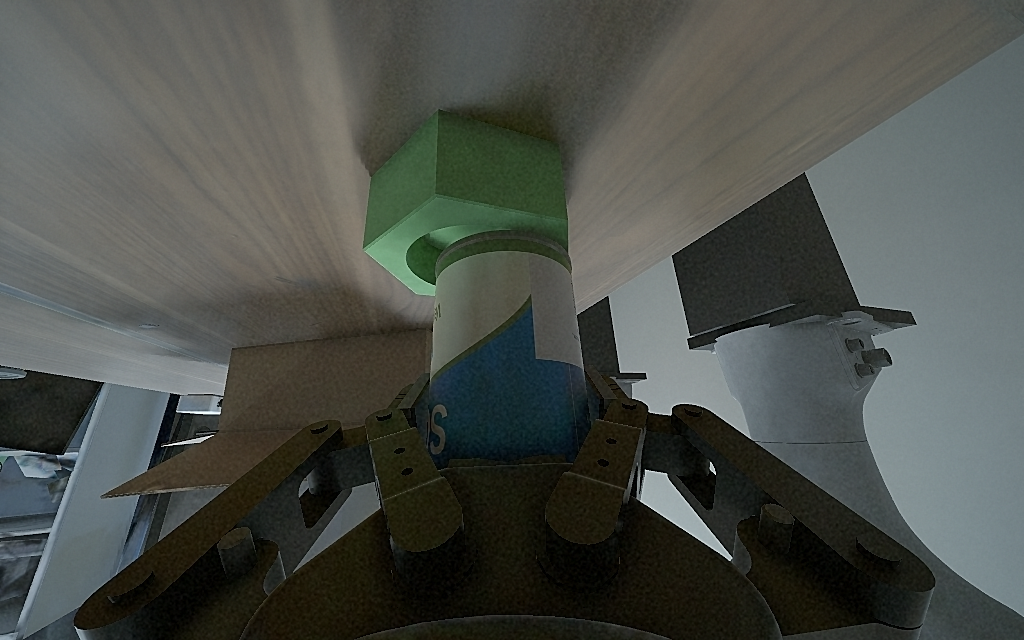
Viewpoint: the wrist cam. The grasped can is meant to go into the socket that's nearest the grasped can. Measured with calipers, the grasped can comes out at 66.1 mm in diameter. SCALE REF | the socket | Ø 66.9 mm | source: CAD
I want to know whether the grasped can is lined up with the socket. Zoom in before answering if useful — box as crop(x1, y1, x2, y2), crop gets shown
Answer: crop(290, 90, 710, 510)
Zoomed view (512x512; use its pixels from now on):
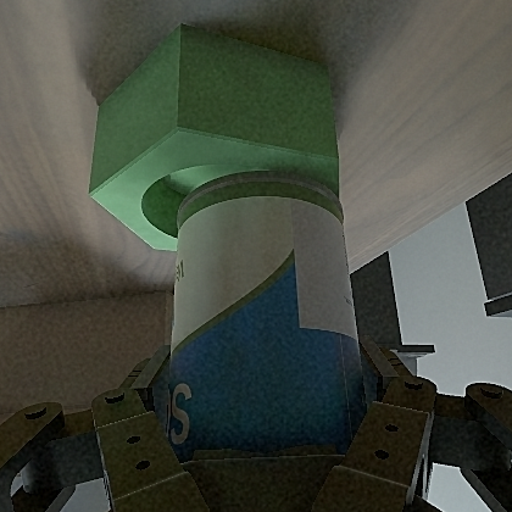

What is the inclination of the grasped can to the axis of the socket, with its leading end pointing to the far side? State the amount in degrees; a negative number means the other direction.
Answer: 4.4

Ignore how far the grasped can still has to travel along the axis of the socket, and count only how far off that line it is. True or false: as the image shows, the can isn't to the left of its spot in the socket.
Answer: True

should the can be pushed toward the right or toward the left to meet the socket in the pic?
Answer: toward the left

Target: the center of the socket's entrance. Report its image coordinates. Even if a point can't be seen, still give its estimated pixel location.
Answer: (228, 213)

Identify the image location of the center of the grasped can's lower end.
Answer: (260, 222)

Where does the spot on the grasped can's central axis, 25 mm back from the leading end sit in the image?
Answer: (262, 279)

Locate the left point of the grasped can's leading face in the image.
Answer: (178, 223)

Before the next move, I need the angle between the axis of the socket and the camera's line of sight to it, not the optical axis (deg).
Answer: 61.9

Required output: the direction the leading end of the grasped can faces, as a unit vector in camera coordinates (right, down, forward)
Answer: [-0.04, -0.92, 0.38]

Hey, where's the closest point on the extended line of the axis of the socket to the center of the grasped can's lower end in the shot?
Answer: (228, 221)

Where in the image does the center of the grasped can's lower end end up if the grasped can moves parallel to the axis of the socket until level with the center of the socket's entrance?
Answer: (260, 214)

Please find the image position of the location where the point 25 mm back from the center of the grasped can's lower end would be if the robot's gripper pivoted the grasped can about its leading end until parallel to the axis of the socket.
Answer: (263, 281)
